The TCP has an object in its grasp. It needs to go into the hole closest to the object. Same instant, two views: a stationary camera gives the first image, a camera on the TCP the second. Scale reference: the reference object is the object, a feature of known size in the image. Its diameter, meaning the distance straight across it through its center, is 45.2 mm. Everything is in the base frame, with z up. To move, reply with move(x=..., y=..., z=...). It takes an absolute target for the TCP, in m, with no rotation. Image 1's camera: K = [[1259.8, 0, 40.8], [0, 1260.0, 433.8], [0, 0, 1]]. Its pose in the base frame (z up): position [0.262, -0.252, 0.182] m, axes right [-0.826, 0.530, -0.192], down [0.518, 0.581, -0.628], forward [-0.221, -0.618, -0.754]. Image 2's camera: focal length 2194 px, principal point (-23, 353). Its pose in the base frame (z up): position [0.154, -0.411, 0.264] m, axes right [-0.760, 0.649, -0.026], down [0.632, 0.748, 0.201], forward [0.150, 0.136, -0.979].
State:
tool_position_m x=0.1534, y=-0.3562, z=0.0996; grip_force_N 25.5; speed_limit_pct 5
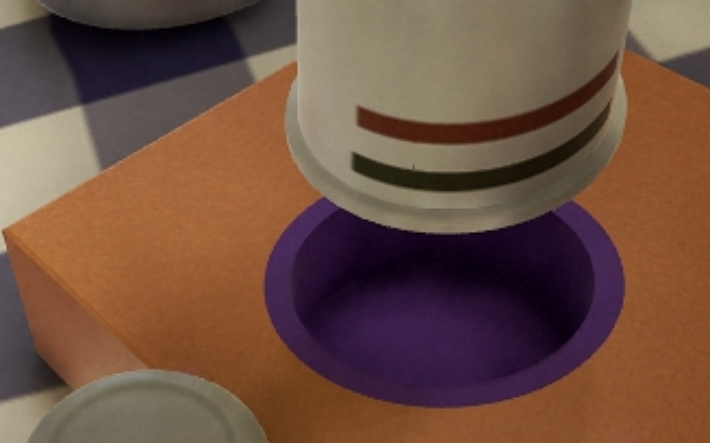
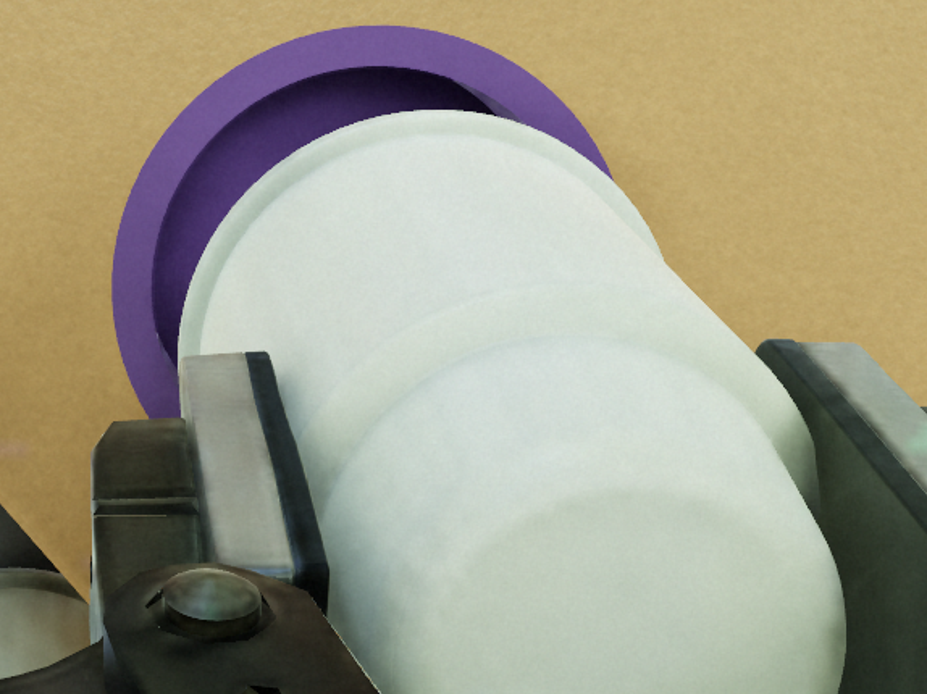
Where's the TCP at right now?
x=0.1534, y=-0.3562, z=0.0996
